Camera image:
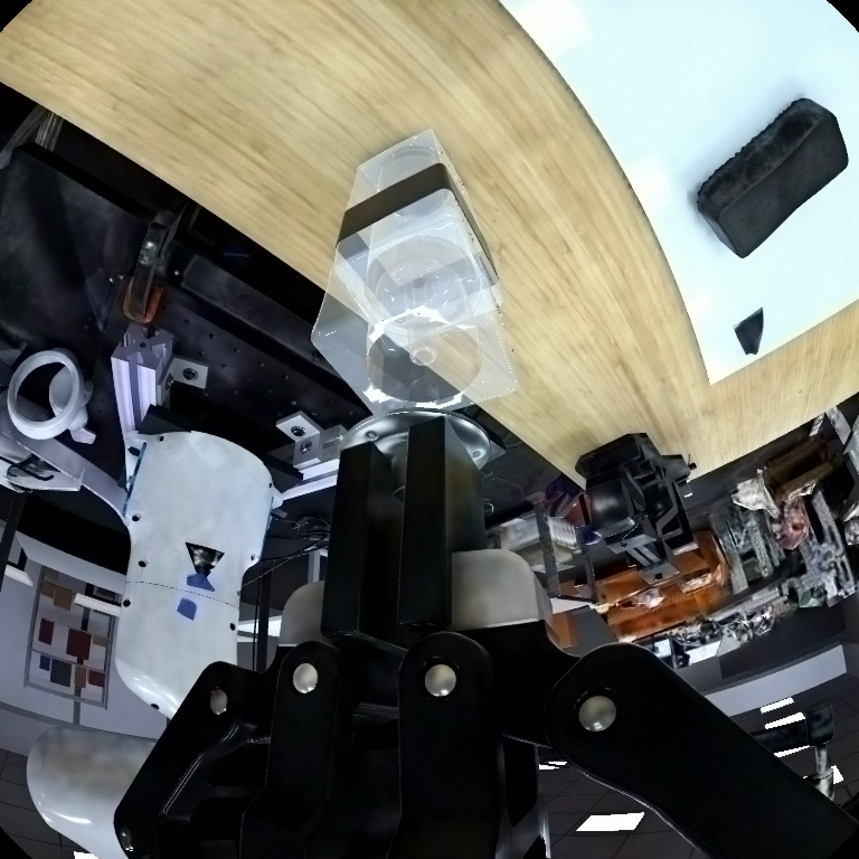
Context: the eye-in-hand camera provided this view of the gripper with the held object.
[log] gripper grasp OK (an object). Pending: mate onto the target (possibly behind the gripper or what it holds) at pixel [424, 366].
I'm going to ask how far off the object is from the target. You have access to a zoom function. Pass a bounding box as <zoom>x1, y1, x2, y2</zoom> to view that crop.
<zoom>120, 200, 560, 640</zoom>
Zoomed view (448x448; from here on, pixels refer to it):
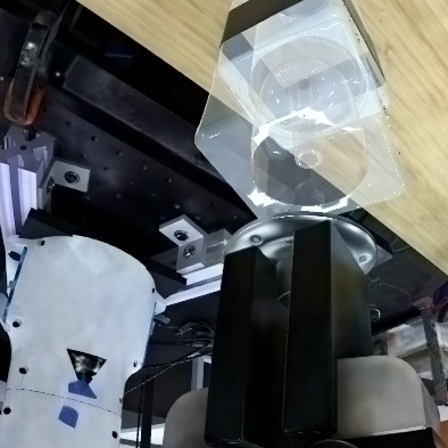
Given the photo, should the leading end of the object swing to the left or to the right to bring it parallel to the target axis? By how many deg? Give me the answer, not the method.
0 deg
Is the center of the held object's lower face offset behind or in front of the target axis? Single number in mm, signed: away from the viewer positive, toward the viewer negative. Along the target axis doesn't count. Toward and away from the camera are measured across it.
-6
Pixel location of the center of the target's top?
[309, 168]
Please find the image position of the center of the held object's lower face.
[300, 258]
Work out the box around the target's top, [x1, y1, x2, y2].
[187, 71, 411, 236]
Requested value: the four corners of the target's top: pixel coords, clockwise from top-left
[187, 139], [367, 71], [411, 196], [270, 236]
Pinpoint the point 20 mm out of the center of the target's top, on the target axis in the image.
[313, 230]
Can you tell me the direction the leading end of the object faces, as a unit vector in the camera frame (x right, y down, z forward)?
[-0.06, -0.82, 0.58]
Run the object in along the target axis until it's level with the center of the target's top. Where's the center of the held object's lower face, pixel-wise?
[296, 152]
